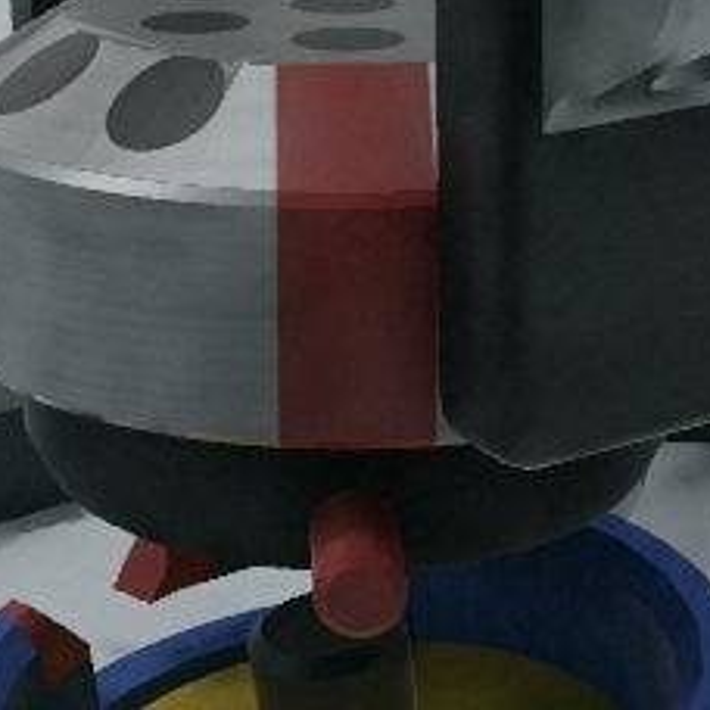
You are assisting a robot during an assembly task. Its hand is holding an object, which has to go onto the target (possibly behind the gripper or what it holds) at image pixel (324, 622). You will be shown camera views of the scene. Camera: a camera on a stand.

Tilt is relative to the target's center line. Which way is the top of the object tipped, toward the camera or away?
away

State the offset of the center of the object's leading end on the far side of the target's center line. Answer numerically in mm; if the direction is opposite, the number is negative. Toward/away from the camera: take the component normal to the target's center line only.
13

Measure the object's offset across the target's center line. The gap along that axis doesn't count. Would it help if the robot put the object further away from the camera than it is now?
No

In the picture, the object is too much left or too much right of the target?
Too much right

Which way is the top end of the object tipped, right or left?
It's tipped right.

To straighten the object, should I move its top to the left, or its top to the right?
Top to the left
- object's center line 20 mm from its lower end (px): (343, 197)
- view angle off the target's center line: 60°
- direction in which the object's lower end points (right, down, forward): [0.02, 0.97, 0.23]
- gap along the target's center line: 8 mm
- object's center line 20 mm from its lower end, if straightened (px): (313, 202)
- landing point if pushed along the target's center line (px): (357, 535)
